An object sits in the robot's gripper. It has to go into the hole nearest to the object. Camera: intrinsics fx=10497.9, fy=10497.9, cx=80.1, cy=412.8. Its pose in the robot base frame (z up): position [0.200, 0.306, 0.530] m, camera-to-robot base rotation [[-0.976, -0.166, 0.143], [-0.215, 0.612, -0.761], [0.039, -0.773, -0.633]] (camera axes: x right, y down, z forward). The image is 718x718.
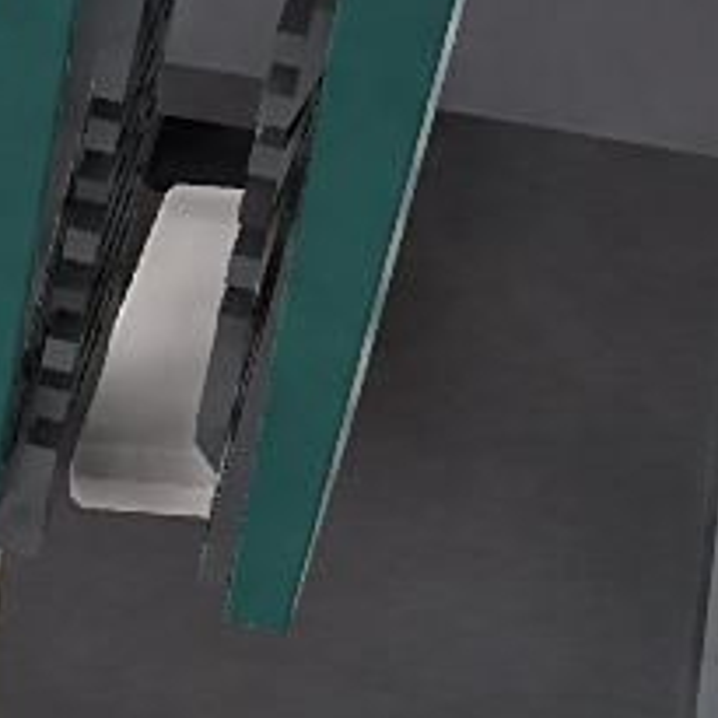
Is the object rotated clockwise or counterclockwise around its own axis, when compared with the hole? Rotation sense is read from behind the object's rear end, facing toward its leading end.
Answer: Counterclockwise
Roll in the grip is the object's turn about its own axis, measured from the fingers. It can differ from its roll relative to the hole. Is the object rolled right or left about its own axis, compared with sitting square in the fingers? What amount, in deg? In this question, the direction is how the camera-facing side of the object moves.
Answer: Left, 11°
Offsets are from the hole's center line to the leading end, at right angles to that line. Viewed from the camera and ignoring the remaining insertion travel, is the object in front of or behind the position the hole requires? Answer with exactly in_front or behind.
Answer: behind
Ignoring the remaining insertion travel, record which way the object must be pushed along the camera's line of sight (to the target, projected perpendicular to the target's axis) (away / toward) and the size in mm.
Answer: Toward, 2.8 mm
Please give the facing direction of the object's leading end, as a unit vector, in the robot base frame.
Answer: [0.00, -1.00, -0.08]
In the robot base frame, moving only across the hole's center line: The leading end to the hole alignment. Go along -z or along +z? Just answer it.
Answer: +z
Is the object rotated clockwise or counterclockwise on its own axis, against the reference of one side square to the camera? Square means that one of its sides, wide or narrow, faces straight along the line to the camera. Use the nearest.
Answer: Counterclockwise
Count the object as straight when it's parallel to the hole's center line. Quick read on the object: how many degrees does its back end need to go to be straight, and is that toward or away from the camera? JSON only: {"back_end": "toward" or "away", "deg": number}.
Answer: {"back_end": "away", "deg": 5}
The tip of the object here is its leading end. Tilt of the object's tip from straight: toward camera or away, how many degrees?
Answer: Away, 5°
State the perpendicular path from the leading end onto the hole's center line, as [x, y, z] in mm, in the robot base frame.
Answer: [1.7, 0.0, 3.3]
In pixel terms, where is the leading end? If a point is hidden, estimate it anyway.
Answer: (246, 218)
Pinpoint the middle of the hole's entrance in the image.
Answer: (227, 164)
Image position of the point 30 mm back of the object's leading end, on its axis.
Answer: (153, 463)
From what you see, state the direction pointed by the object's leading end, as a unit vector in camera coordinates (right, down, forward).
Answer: [0.21, -0.55, 0.81]
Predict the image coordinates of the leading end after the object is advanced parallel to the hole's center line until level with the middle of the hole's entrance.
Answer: (250, 207)
